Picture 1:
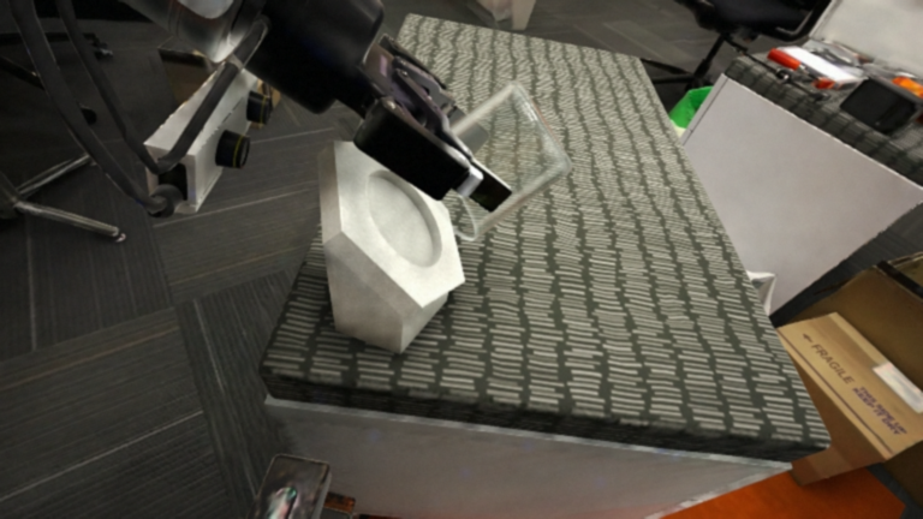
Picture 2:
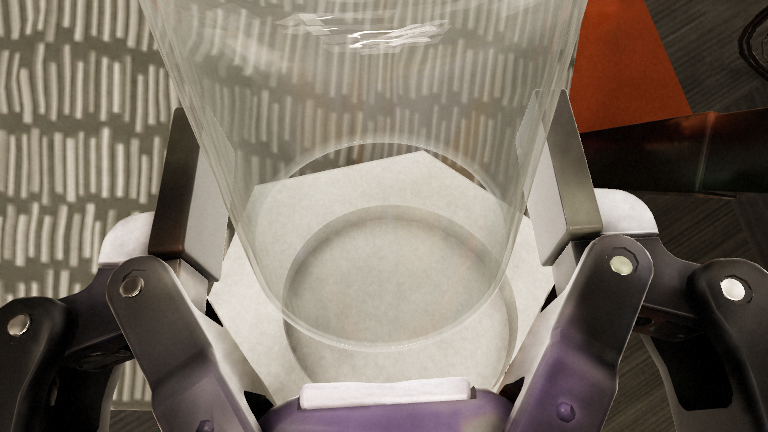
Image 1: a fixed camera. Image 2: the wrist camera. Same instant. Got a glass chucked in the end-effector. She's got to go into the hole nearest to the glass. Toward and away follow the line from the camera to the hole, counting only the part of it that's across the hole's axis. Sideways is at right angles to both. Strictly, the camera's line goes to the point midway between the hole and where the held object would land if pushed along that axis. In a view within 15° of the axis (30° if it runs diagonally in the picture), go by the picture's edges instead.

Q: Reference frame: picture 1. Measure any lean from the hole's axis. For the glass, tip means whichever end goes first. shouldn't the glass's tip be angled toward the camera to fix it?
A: no
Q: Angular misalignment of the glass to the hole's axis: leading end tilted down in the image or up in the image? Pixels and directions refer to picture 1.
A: down
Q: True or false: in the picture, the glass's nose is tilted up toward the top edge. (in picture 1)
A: False
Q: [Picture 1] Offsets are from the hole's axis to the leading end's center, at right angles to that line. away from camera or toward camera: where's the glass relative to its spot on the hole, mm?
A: away from camera, 13.9 mm
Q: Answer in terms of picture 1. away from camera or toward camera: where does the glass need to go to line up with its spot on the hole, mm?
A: toward camera, 13.9 mm
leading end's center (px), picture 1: [444, 197]
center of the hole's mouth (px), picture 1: [406, 217]
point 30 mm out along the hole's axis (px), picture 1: [436, 198]
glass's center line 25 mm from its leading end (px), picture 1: [470, 178]
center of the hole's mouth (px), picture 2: [402, 298]
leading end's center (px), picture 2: [380, 229]
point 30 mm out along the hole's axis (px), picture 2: [416, 254]
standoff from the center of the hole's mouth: 30.0 mm
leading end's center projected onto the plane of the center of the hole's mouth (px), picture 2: [371, 275]
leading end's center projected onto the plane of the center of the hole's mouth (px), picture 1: [415, 215]
